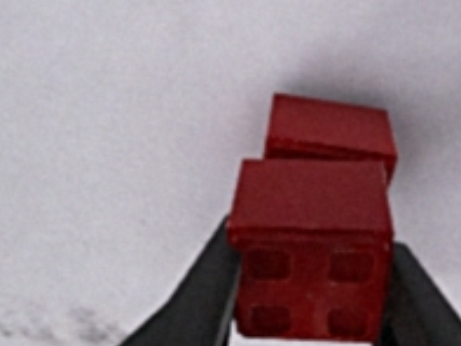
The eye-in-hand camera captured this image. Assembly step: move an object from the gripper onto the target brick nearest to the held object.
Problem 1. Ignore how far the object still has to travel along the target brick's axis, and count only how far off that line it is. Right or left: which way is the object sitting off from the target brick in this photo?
left
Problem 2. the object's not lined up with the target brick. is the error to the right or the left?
to the left
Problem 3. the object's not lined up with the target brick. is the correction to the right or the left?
to the right
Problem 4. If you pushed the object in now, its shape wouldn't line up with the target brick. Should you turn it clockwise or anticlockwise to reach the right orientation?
Turn it clockwise.
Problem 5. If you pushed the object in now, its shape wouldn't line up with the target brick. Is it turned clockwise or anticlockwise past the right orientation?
It's turned anticlockwise past it.
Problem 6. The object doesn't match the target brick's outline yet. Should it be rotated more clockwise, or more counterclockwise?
It should be rotated more clockwise.
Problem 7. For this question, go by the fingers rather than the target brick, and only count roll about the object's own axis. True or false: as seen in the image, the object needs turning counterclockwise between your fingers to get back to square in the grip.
False
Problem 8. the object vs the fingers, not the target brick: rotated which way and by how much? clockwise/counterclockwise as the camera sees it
counterclockwise, 9°
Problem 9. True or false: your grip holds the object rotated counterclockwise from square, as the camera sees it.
True
